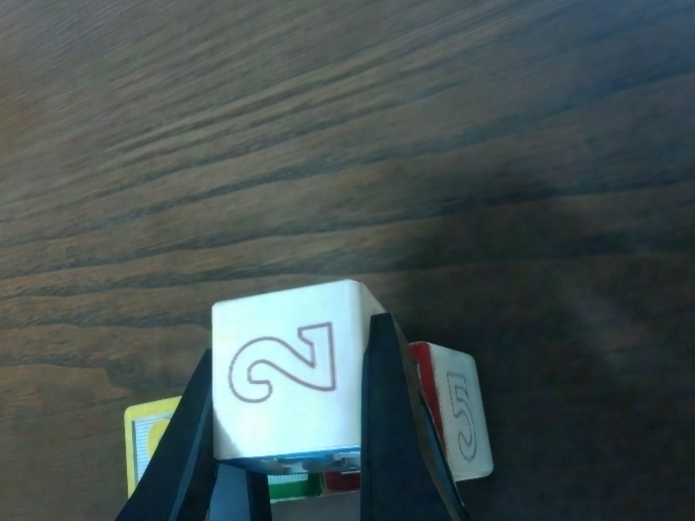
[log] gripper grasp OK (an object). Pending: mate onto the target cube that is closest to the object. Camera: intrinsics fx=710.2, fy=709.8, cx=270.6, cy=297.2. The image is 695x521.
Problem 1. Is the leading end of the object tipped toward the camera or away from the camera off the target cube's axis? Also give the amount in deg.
10° away
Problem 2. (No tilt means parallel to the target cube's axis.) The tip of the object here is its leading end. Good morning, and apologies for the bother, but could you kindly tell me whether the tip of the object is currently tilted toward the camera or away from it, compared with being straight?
Away
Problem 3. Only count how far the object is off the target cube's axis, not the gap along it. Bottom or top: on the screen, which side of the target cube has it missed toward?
top
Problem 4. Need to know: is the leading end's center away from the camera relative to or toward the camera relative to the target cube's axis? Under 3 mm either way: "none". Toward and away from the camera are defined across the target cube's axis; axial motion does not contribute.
away
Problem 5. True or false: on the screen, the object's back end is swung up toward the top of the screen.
True
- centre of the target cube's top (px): (376, 418)
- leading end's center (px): (334, 399)
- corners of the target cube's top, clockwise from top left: (309, 362), (430, 337), (453, 483), (324, 495)
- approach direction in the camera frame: [0.55, 0.16, 0.82]
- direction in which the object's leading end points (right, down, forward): [0.38, 0.31, 0.87]
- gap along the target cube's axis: 10 mm
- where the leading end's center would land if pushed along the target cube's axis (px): (355, 401)
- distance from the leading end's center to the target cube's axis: 6 mm
